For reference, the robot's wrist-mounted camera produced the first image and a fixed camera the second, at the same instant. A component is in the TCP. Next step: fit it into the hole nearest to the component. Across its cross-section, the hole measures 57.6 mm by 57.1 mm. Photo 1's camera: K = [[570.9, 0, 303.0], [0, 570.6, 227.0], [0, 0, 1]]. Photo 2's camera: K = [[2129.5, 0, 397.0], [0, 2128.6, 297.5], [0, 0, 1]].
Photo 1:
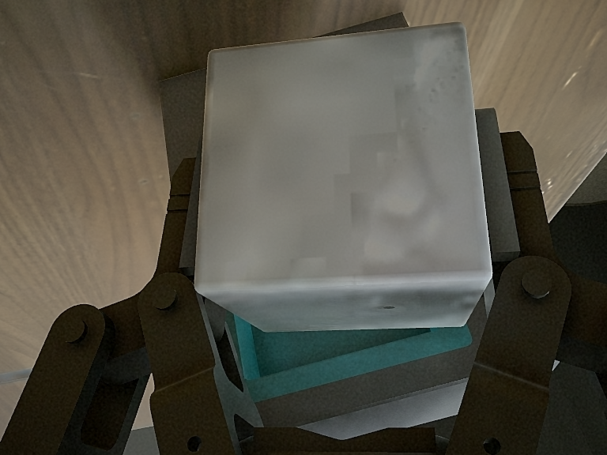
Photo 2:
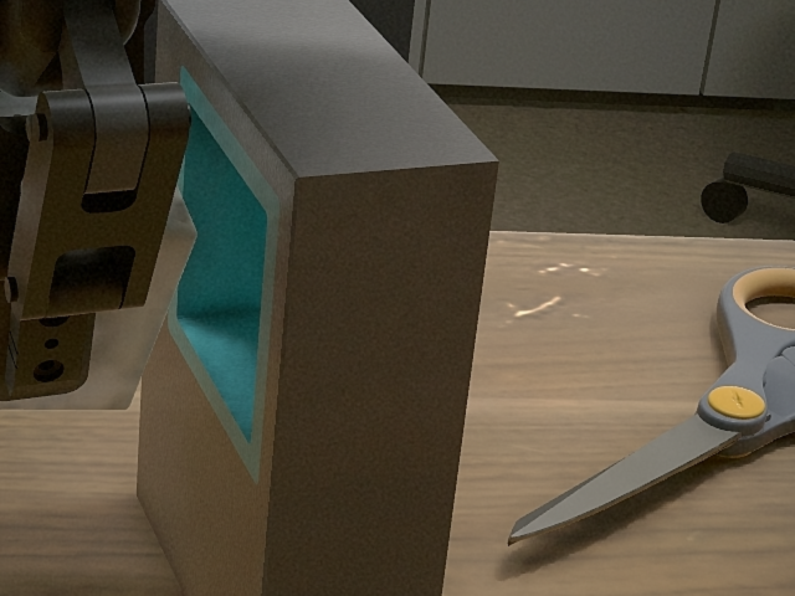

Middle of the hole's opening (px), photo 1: [320, 266]
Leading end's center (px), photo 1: [357, 234]
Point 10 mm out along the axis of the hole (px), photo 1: [315, 252]
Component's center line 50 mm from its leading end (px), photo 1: [335, 158]
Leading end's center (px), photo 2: [131, 244]
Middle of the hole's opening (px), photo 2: [218, 270]
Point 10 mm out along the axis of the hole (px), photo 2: [175, 274]
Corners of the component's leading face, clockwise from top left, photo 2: [134, 76], [200, 234], [129, 413], [71, 253]
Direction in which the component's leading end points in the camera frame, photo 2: [0.87, 0.03, 0.49]
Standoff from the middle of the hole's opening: 1.64 cm
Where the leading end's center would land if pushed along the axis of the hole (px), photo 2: [202, 237]
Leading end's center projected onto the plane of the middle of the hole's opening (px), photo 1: [362, 260]
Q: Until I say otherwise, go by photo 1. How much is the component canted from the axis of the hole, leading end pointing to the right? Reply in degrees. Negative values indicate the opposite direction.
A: 2.9
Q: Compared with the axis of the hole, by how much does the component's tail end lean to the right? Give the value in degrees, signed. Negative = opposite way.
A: -2.9
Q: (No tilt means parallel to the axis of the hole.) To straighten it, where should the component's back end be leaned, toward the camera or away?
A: It should be leaned away from the camera.
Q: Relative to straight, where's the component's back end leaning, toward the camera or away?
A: It's leaning toward the camera.
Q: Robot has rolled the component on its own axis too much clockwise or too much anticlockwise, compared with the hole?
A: clockwise
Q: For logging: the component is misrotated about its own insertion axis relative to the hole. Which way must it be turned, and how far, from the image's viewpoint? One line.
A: counterclockwise 14.2 degrees
